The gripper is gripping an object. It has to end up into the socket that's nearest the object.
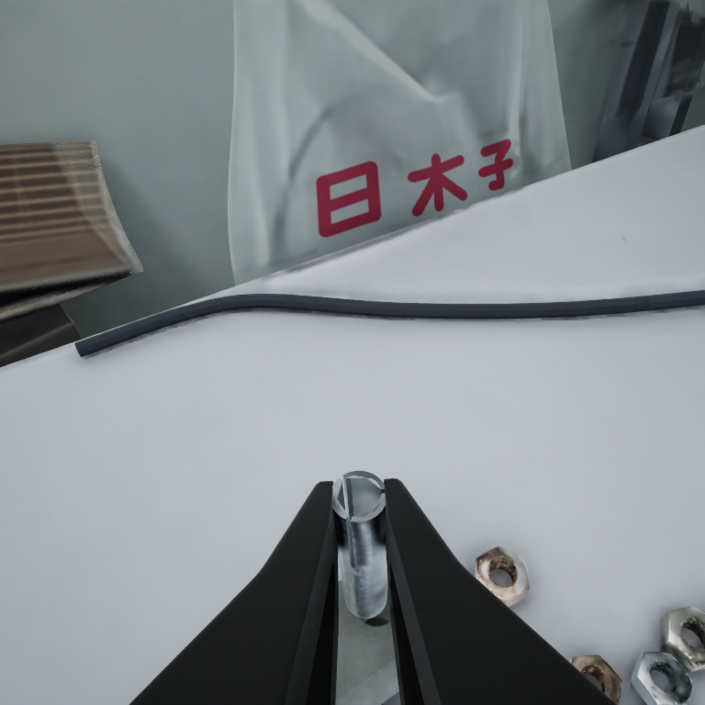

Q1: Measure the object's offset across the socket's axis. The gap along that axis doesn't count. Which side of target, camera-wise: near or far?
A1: Near.
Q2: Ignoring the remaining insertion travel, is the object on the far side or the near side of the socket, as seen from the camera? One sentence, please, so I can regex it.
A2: It is on the near side.
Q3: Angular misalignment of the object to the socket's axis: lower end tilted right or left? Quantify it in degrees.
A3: right, 0.3°
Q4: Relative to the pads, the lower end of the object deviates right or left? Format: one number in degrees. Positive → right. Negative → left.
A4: 0.3
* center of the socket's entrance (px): (376, 602)
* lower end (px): (365, 595)
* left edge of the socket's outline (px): (353, 603)
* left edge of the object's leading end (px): (344, 596)
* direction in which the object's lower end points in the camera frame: [0.05, 0.71, 0.71]
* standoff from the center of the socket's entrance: 1.43 cm
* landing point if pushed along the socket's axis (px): (367, 617)
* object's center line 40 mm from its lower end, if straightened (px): (360, 514)
